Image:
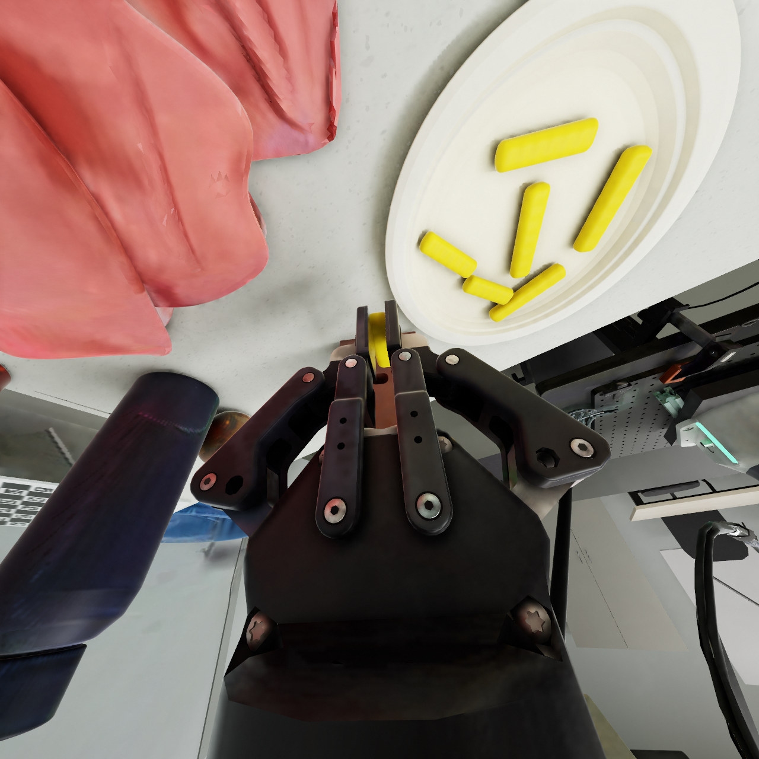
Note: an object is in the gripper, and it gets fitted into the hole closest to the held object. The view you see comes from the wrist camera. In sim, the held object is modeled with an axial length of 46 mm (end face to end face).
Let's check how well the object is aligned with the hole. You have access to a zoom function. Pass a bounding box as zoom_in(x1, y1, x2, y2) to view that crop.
zoom_in(330, 290, 430, 390)
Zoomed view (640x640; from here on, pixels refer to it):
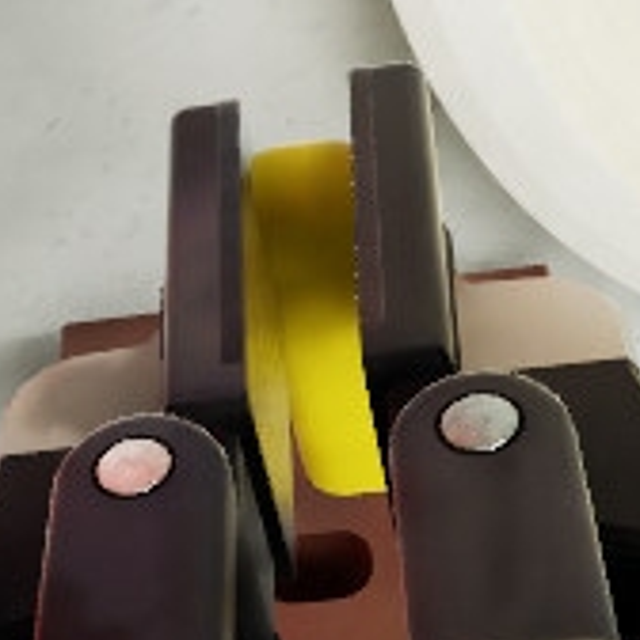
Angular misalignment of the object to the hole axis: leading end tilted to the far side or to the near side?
Far side
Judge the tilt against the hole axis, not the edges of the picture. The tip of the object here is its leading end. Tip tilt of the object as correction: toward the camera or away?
As correction, the tip should be tilted 9° toward the camera.
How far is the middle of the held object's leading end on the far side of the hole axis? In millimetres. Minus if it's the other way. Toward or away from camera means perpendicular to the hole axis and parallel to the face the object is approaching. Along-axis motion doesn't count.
-2.1
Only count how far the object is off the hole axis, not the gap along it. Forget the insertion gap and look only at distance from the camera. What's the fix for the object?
Move it away from the camera.
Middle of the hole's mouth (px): [316, 566]
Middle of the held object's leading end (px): [364, 467]
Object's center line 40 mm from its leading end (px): [310, 214]
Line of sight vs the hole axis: 40 deg
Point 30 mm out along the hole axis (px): [273, 387]
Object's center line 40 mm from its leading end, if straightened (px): [309, 168]
